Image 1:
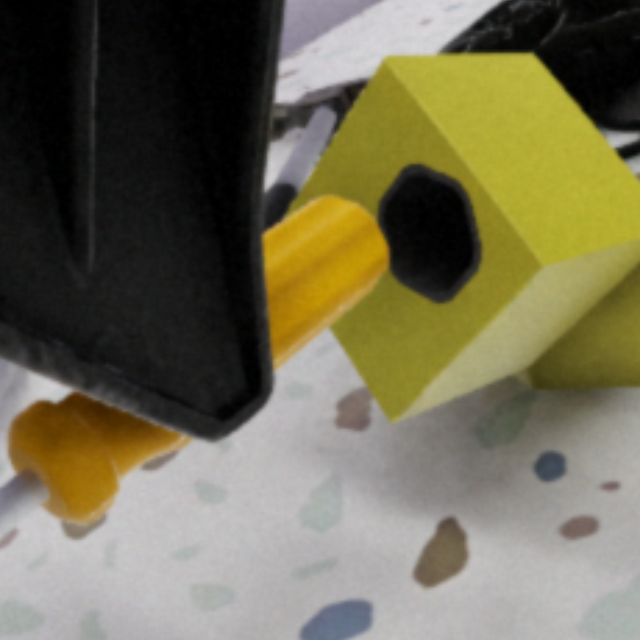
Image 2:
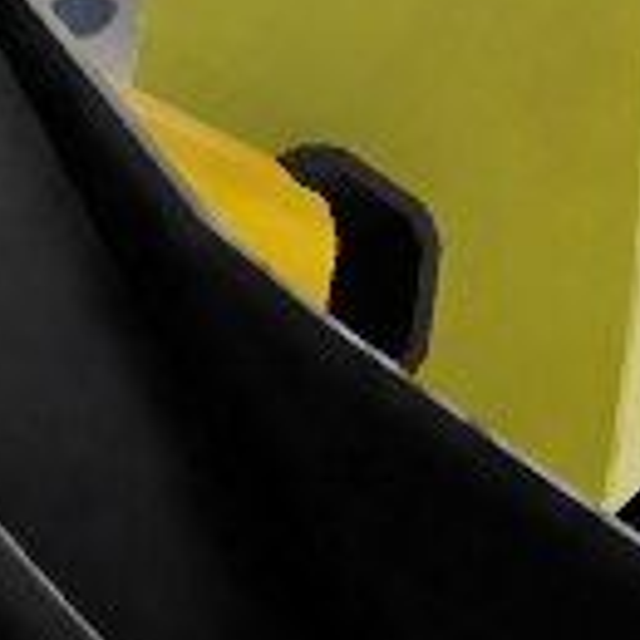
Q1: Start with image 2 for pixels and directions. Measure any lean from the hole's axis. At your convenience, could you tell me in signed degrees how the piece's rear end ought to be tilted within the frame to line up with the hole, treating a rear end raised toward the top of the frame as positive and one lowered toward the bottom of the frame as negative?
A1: -4°
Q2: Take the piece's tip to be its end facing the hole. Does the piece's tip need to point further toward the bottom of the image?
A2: No
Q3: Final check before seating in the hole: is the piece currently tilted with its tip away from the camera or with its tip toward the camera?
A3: It is tilted with its tip 18° toward the camera.
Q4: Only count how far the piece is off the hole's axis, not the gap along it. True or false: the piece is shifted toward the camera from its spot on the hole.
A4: True
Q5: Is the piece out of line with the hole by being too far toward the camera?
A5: Yes
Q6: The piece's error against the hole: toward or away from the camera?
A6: Toward
